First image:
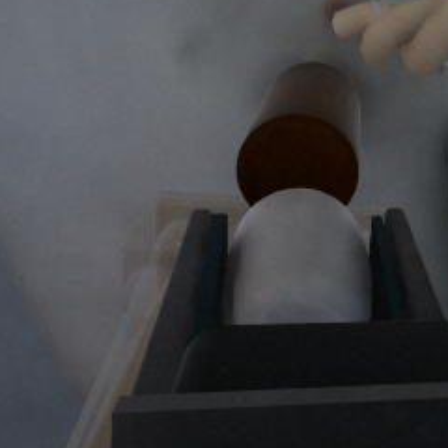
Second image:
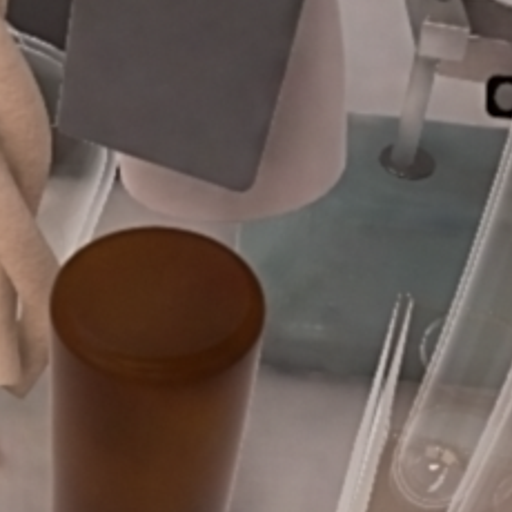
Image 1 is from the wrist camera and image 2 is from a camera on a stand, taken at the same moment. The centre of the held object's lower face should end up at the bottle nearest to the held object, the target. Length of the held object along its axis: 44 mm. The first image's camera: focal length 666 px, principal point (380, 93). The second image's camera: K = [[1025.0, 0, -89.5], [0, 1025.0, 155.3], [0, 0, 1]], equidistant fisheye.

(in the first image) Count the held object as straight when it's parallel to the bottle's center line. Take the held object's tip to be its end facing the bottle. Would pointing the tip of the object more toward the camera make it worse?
No

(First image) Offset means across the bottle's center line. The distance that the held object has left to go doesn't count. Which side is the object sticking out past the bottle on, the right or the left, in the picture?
right

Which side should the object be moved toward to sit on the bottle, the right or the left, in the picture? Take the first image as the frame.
left

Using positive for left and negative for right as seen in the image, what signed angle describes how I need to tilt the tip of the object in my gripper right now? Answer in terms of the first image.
-2.9°

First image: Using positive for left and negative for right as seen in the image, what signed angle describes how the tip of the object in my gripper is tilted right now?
2.9°

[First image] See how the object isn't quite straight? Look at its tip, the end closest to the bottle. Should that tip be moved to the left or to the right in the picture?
Right

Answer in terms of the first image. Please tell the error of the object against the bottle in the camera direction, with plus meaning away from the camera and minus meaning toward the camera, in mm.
+8 mm

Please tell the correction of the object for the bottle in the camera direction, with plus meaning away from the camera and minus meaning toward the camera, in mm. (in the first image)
-8 mm
